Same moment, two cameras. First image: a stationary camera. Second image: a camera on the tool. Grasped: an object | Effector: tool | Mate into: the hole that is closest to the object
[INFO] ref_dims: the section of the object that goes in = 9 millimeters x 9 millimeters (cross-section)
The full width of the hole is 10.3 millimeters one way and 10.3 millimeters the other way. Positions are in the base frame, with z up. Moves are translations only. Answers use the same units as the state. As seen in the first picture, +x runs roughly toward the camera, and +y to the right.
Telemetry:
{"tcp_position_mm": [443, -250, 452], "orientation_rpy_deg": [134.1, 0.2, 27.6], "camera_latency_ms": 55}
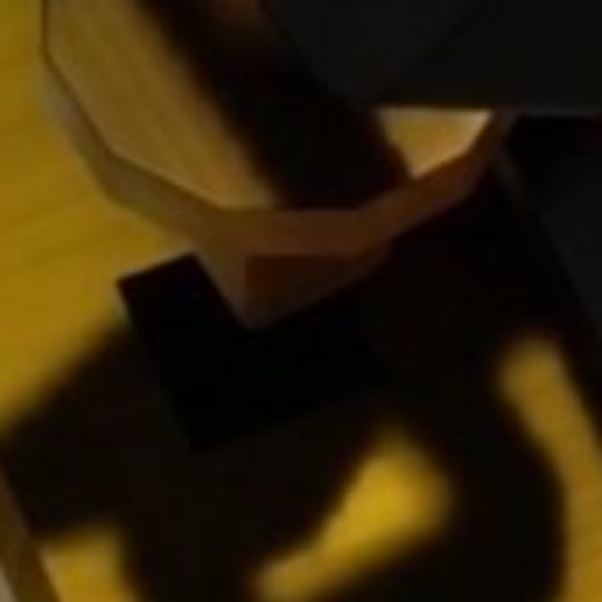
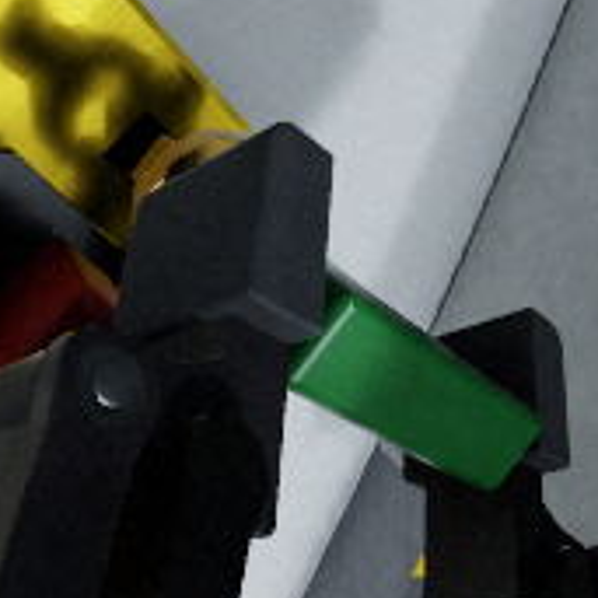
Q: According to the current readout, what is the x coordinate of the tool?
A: 443 mm

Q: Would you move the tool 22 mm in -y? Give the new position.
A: [443, -272, 452]
